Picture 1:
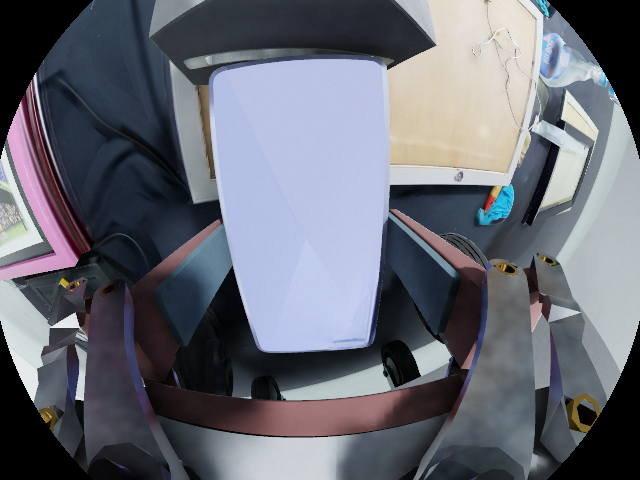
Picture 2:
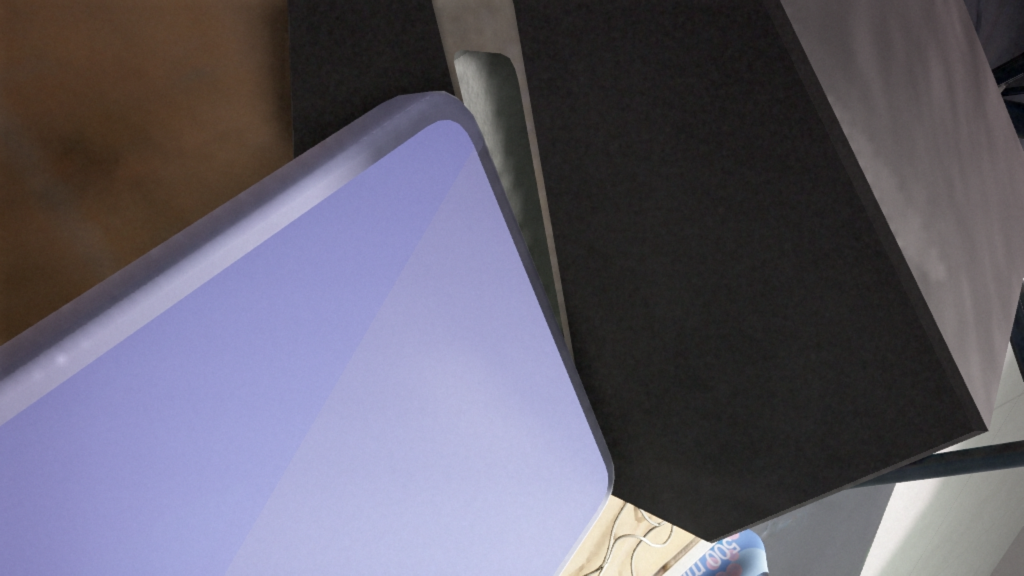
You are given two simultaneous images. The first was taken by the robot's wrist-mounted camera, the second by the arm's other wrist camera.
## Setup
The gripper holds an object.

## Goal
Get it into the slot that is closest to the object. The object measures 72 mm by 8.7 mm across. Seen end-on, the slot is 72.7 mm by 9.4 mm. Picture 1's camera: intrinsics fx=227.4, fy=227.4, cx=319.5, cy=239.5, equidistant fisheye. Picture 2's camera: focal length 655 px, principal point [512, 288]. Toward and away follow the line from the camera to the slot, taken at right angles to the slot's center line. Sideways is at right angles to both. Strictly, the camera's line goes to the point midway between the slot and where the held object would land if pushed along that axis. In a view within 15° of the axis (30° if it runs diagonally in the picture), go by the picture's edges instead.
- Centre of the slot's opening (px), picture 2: [531, 288]
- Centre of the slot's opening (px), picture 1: [294, 53]
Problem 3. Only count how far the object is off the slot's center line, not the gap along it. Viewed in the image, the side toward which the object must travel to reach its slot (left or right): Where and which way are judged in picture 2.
Left
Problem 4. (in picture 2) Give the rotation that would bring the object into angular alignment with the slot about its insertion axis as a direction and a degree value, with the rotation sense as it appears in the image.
clockwise 12 deg
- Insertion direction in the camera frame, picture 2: [0.57, -0.60, 0.56]
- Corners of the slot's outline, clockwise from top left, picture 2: [450, 48], [513, 54], [583, 445], [541, 426]
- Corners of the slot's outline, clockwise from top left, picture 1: [204, 56], [377, 57], [368, 63], [208, 65]
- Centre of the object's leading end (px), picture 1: [296, 58]
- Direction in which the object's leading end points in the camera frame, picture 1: [-0.04, -0.91, -0.40]
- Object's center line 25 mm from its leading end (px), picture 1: [298, 114]
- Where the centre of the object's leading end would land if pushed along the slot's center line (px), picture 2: [553, 296]
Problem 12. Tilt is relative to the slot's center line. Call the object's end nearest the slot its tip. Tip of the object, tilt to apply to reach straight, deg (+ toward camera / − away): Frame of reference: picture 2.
-2°
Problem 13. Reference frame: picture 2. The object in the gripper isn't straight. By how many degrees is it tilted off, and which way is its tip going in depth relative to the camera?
2°, tip toward the camera
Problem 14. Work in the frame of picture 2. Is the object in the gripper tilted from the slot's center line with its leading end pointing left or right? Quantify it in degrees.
1° right
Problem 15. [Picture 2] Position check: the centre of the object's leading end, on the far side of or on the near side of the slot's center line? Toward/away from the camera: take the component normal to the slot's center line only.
Near side
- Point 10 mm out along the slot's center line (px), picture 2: [492, 330]
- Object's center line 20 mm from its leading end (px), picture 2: [447, 411]
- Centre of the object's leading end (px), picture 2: [538, 313]
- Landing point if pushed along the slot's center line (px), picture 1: [295, 49]
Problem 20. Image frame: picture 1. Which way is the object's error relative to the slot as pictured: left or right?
Right
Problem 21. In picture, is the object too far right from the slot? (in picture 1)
Yes
